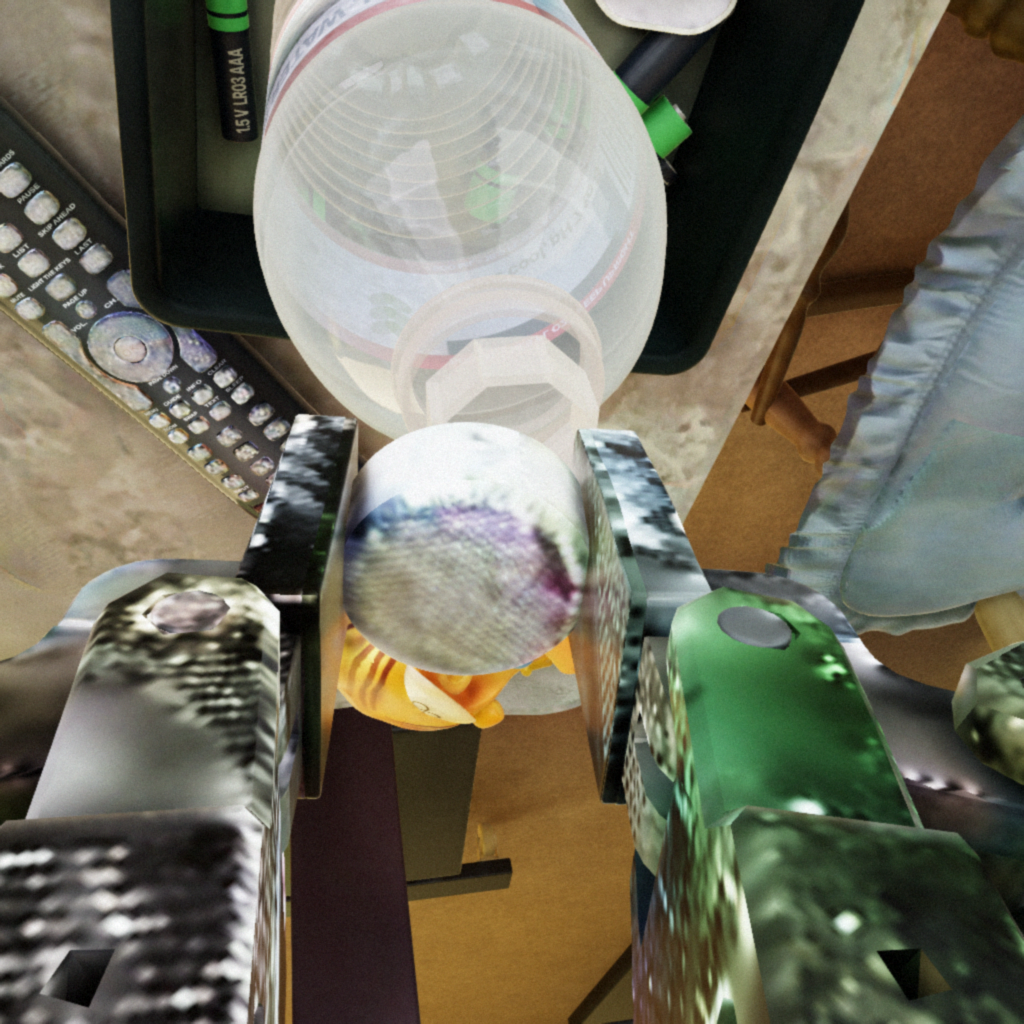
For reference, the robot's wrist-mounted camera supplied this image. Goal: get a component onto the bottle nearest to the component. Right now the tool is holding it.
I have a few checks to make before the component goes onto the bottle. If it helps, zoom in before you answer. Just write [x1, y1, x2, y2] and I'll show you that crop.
[200, 170, 700, 670]
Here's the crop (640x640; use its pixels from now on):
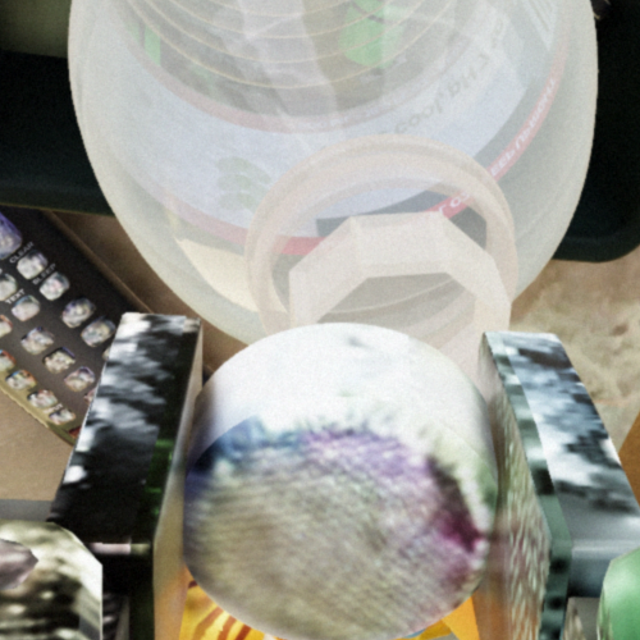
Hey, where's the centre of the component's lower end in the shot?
(340, 456)
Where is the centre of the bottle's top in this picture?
(403, 348)
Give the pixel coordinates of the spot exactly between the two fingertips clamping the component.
(339, 435)
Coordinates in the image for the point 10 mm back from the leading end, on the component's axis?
(340, 532)
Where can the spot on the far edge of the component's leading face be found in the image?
(365, 571)
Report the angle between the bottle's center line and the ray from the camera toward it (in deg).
41.5
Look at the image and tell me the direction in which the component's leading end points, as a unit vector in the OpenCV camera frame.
[-0.04, -0.59, 0.81]
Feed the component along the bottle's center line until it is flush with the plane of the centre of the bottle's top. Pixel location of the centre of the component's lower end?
(322, 352)
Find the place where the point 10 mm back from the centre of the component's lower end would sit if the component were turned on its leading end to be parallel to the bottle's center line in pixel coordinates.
(356, 545)
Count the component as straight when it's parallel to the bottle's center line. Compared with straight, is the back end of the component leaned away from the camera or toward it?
Toward the camera
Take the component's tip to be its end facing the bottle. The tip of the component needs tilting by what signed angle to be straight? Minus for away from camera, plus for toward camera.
+9.8°
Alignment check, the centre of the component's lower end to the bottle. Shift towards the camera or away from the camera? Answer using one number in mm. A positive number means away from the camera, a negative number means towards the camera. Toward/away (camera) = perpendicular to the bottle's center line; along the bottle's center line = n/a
1.6
